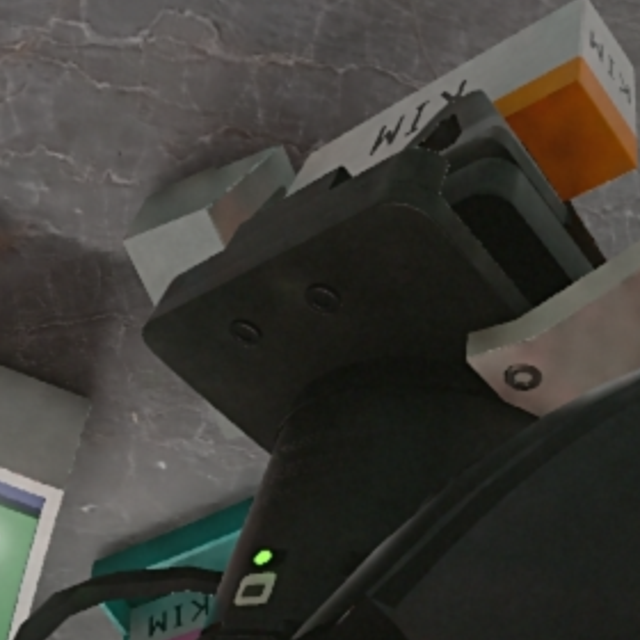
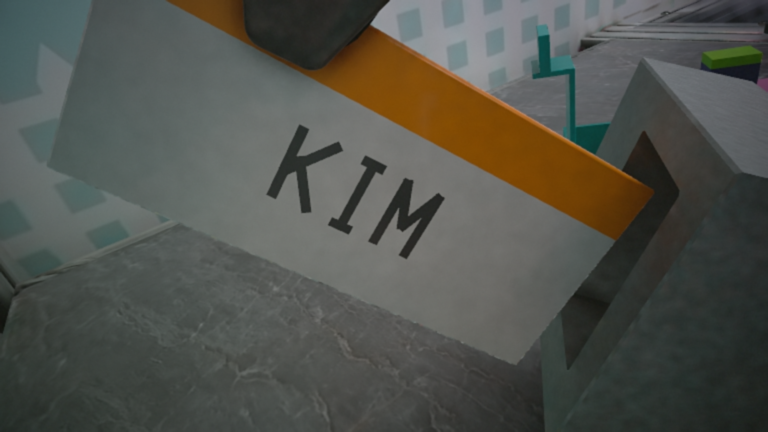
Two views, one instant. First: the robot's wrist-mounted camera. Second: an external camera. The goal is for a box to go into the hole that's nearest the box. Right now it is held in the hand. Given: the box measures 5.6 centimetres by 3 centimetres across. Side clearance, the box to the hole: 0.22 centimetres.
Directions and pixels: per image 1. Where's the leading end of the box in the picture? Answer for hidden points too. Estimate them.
x=310, y=228

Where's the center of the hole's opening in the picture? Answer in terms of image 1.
x=282, y=248

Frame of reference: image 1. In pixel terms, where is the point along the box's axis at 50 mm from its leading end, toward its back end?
x=418, y=173

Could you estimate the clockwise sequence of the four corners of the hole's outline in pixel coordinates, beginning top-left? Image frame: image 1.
x=283, y=182, x=318, y=260, x=281, y=326, x=236, y=232

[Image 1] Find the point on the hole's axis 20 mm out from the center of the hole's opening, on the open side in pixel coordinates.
x=332, y=230

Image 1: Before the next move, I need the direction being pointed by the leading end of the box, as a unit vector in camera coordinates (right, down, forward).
[-0.73, 0.39, 0.56]

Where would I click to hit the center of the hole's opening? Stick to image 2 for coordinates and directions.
x=604, y=253

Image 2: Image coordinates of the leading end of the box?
x=557, y=258

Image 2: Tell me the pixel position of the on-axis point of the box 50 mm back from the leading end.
x=399, y=178

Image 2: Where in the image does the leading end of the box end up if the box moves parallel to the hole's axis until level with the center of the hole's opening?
x=599, y=269

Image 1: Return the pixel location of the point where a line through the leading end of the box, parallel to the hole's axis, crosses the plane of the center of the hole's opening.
x=281, y=239

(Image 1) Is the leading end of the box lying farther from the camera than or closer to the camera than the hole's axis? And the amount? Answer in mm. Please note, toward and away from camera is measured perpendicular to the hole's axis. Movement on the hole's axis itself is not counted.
Farther, 3 mm

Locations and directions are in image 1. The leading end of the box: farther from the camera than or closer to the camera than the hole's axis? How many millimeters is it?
Farther, 3 mm

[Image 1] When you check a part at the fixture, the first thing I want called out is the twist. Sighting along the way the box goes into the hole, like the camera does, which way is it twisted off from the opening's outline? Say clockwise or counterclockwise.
counterclockwise

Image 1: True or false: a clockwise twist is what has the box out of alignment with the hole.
False

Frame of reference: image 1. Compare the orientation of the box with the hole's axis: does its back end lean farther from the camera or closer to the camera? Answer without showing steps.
Closer

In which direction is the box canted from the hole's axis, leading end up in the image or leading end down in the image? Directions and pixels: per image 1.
Down

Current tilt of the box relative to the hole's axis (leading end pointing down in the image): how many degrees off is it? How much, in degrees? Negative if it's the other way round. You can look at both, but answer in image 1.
5

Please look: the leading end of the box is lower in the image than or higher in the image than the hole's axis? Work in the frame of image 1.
Higher
